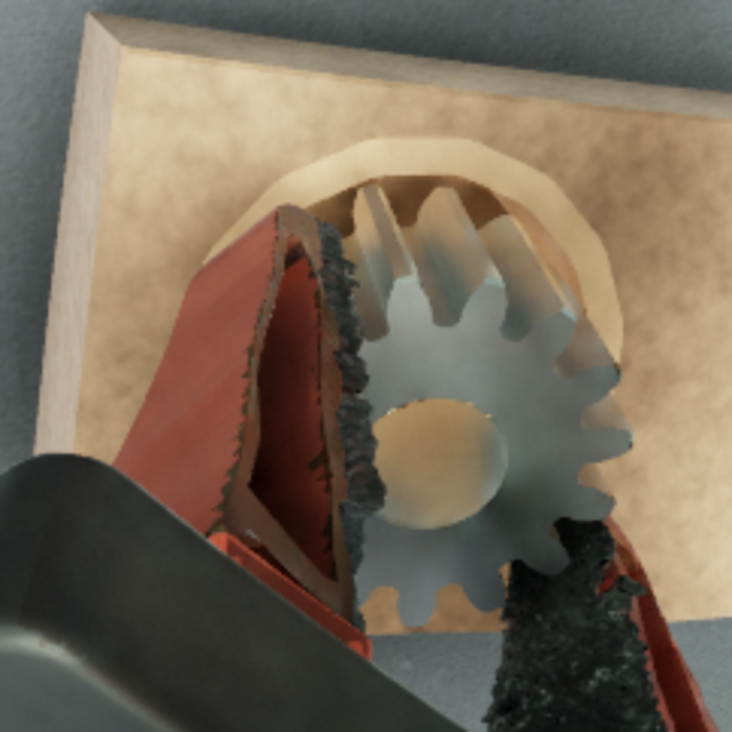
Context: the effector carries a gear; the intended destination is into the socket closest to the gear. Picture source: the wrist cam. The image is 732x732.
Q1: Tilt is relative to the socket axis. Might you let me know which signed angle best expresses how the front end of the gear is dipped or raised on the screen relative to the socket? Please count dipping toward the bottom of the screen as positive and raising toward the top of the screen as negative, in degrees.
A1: -9°

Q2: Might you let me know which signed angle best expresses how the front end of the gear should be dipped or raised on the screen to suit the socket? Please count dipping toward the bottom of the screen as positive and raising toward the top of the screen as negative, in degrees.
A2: +9°

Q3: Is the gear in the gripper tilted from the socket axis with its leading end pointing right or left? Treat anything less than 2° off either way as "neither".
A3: right

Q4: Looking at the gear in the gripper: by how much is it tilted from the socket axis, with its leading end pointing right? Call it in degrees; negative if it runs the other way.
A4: 9

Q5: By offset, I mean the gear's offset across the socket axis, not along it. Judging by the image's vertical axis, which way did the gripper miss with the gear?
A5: Up
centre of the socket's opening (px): (408,365)
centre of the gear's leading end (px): (392,351)
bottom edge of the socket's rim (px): (411,542)
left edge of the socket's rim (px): (211,384)
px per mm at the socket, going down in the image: 7.7
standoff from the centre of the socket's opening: 5.4 mm
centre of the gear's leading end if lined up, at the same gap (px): (422,379)
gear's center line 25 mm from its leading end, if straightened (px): (467,425)
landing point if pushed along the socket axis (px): (378,337)
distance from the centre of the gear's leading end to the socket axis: 5.4 mm
